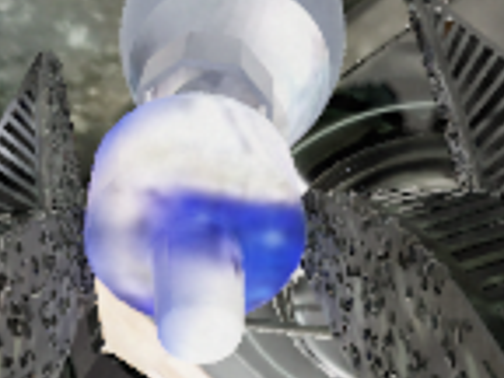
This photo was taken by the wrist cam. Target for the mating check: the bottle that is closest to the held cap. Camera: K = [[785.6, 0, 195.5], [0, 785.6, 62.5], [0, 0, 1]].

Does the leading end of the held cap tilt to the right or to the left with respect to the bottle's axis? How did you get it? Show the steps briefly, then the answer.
Leading end at [193, 179]
30 mm back along its center line: [199, 328]
If it were straight, that would be at [173, 319]
The difference has a component of 27.5 px to the right
At about 8.76 px/mm, that's 27.5 / 8.76 = 3.1 mm
Its tail end leans asin(3.1 / 30) = 6° that way, so its leading end points to the left
Answer: Left
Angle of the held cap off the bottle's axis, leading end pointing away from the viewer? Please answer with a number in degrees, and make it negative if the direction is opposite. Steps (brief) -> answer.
If it were straight, the held cap would be seen about 32° from end-on
It's seen about 34° from end-on
Its tail end leans 34 - 32 = 2° away from the viewer, so its leading end points toward the viewer
Answer: -2
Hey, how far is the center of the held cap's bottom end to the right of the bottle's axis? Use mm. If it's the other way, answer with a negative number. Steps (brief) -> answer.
Leading end at [193, 179], bottle at [203, 123]
Gap along the axis ≈ 17.4 mm
Pushed straight on, it lands at [200, 124]
Its miss has a component of 1.9 px to the left
Scale that way ≈ 5.92 px/mm
Offset = 1.9 / 5.92 = 0.3 mm
Answer: -0.3
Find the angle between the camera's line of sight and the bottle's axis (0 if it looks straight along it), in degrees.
28 degrees
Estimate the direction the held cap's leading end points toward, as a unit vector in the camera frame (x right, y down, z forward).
[-0.03, -0.43, 0.90]
